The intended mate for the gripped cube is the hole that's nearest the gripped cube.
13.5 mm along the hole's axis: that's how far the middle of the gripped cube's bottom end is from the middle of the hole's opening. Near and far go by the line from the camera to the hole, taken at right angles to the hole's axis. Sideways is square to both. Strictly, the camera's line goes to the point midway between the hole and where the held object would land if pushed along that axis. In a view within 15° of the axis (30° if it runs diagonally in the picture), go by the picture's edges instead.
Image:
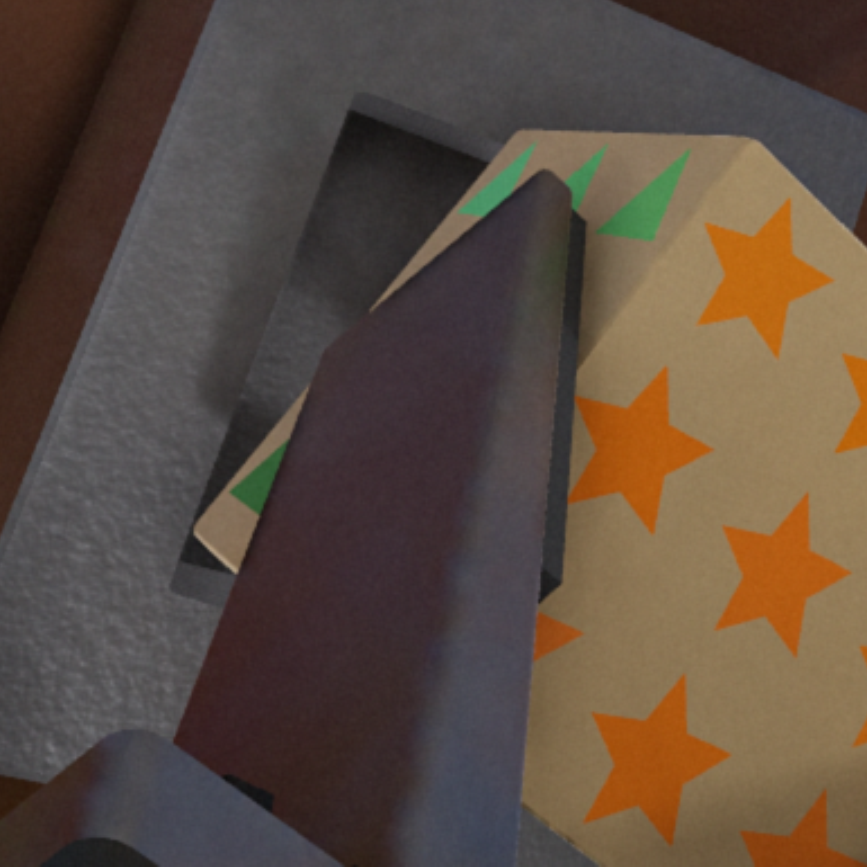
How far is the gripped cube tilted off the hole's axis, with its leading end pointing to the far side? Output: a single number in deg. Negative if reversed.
0
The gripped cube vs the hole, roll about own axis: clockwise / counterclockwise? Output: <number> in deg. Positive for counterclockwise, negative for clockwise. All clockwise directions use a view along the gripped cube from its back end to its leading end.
-21
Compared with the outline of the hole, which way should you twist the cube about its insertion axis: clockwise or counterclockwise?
Twist it counterclockwise.
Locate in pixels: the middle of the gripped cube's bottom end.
[538, 468]
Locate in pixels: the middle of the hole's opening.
[494, 405]
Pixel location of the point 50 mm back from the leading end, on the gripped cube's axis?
[753, 564]
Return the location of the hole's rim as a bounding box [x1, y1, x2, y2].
[165, 87, 769, 704]
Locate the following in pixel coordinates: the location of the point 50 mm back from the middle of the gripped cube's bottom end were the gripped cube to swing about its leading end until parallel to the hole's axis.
[756, 563]
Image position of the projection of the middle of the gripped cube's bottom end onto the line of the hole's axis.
[538, 422]
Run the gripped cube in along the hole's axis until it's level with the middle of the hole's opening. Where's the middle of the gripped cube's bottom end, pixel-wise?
[494, 449]
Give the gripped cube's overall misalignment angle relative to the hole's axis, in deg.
0°
